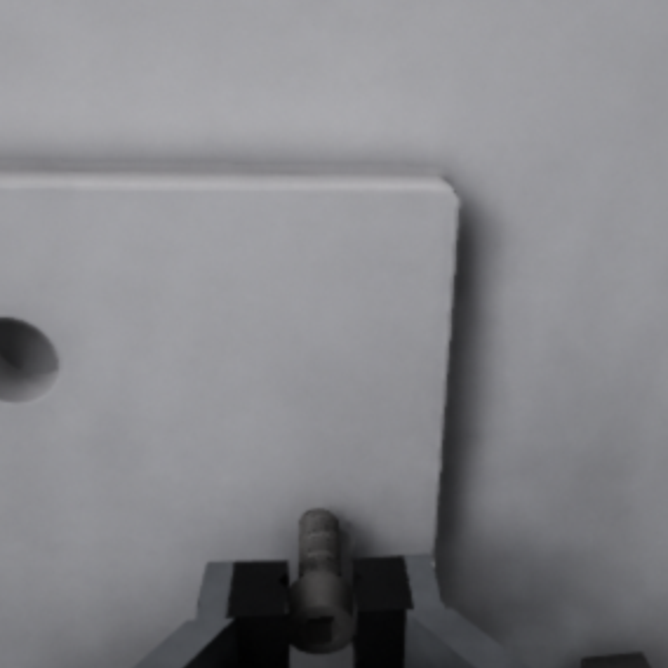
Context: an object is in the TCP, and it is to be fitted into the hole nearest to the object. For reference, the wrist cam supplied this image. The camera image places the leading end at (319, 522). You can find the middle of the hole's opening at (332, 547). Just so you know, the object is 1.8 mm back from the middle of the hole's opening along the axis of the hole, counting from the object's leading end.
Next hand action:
Tilt the object's tail end 6 deg closer to the camera, pivoting on its leading end. Move the object 3 mm right and 8 mm farther from the camera. Then push it straight in.
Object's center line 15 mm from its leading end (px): (319, 575)
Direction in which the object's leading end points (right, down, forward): [-0.08, -0.52, 0.85]
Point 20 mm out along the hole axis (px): (336, 611)
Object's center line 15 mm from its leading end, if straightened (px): (320, 568)
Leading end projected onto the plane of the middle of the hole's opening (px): (318, 517)
